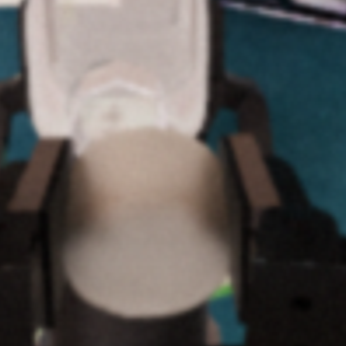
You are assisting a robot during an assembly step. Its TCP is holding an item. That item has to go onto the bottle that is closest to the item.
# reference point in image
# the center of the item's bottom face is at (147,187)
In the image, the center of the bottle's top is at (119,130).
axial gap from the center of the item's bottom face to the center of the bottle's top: 32.5 mm
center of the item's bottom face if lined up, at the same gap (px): (115,188)
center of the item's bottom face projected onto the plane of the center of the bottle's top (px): (145,129)

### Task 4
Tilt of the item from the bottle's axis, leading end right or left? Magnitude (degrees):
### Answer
1° right

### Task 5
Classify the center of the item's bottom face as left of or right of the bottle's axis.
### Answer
right

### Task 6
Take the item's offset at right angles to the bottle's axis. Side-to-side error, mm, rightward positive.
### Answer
6.5 mm

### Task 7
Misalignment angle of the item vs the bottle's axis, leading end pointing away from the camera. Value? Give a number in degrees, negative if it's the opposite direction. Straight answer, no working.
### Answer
-18

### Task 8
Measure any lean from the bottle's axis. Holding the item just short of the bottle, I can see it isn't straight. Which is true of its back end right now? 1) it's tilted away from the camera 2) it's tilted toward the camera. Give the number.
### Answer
1
